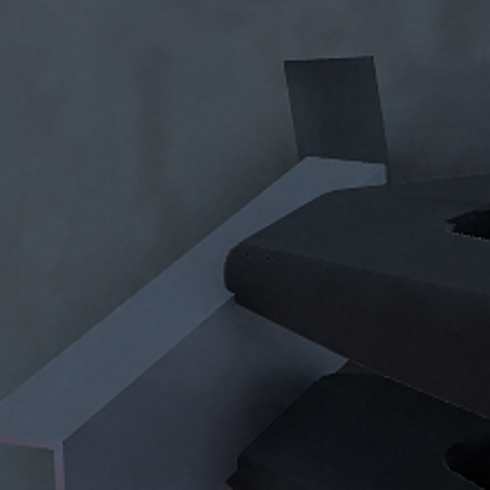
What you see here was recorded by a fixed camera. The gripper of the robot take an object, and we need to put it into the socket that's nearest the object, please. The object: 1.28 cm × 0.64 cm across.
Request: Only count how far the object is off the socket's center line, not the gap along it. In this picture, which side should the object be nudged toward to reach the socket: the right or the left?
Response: It should be nudged toward the left.

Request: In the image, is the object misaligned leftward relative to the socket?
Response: No

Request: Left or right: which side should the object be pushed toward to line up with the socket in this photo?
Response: left

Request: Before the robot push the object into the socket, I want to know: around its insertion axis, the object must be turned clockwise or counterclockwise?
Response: Counterclockwise

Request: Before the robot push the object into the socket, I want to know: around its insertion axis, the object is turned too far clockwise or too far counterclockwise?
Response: Too far clockwise

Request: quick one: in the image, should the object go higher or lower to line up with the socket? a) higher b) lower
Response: a

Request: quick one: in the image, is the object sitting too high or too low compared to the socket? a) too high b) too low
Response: b

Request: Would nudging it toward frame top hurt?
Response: No
